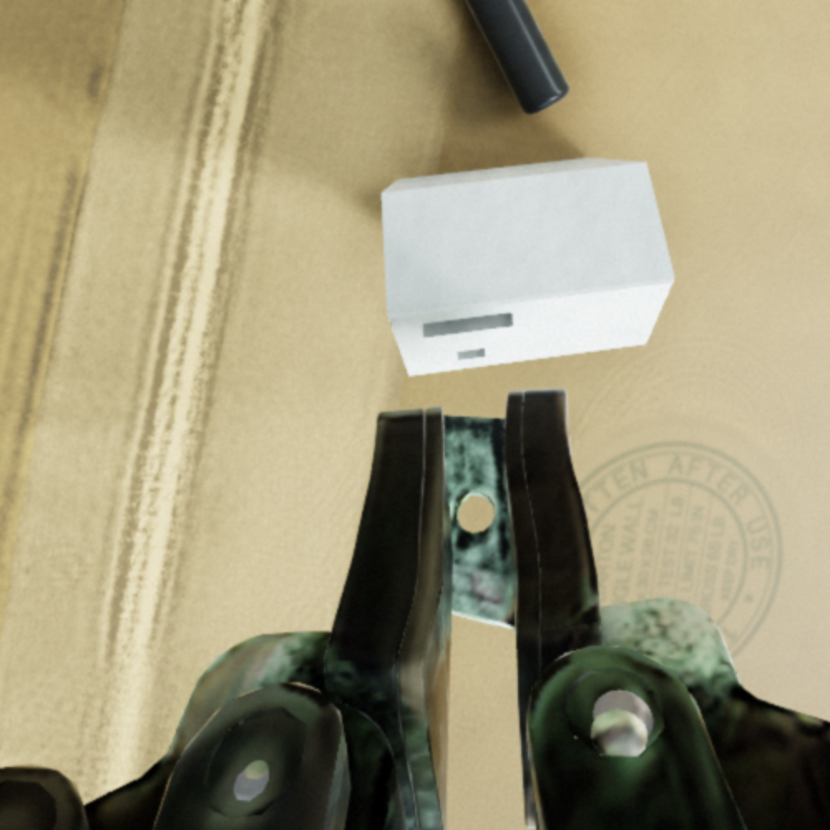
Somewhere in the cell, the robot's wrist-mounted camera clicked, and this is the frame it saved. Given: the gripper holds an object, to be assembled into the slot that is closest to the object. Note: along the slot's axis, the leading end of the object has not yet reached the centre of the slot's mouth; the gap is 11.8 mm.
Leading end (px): (472, 414)
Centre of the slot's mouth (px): (467, 325)
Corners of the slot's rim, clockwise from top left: (420, 324), (512, 312), (512, 326), (423, 337)
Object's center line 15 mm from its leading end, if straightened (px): (484, 536)
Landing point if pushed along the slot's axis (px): (464, 329)

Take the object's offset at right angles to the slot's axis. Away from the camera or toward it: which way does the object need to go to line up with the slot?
toward

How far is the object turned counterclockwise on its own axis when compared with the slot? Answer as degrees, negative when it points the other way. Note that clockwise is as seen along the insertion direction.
1

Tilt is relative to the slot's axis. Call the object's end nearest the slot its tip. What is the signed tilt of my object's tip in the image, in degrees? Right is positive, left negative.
4°

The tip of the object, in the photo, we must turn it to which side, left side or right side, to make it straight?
left

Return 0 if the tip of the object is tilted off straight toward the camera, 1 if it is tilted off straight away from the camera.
1

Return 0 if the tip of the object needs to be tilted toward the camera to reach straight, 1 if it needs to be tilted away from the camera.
0
